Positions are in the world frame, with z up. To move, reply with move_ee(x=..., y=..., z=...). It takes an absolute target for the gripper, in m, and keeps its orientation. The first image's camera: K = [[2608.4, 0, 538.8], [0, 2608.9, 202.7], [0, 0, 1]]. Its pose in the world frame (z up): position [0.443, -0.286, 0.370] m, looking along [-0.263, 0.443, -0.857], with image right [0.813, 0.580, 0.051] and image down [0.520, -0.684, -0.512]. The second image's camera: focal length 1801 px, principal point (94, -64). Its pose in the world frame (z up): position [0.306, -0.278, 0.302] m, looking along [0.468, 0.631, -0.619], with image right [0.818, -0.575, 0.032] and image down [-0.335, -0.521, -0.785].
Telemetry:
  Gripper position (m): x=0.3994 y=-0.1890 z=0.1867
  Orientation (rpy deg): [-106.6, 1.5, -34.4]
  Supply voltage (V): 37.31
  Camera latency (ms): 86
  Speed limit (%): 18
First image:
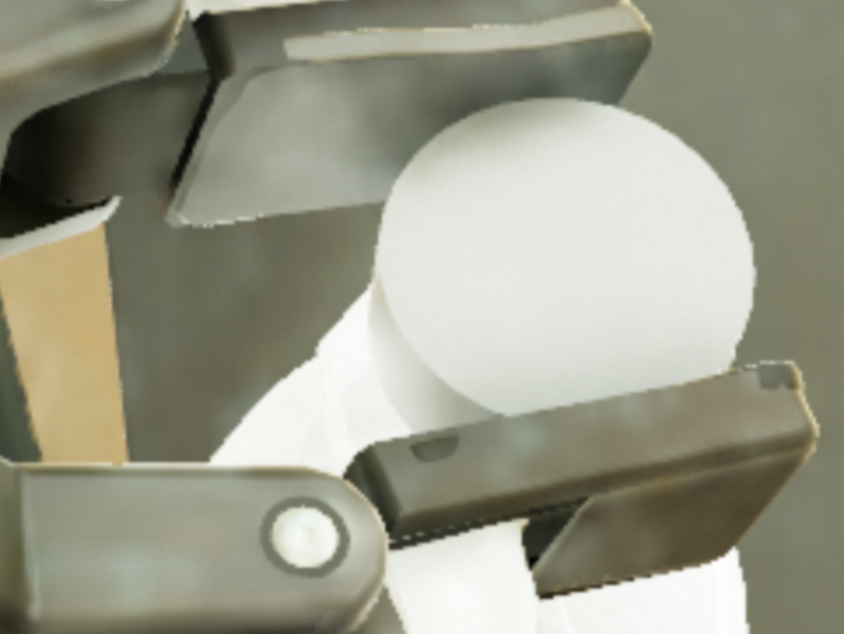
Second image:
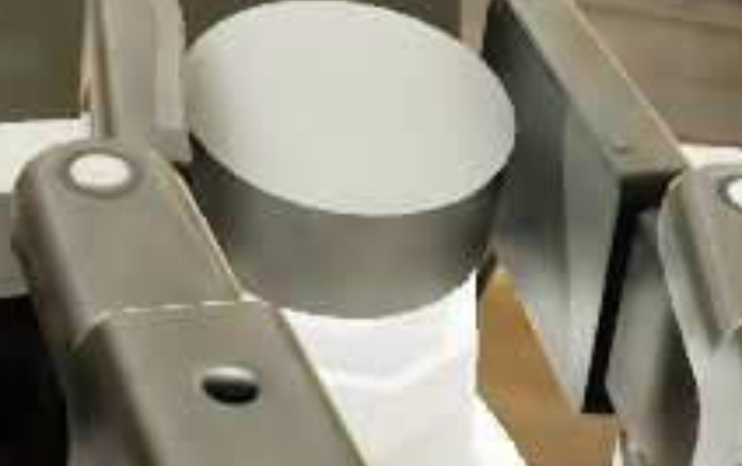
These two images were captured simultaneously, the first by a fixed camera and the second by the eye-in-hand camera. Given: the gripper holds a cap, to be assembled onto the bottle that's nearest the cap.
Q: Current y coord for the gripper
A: -0.1890
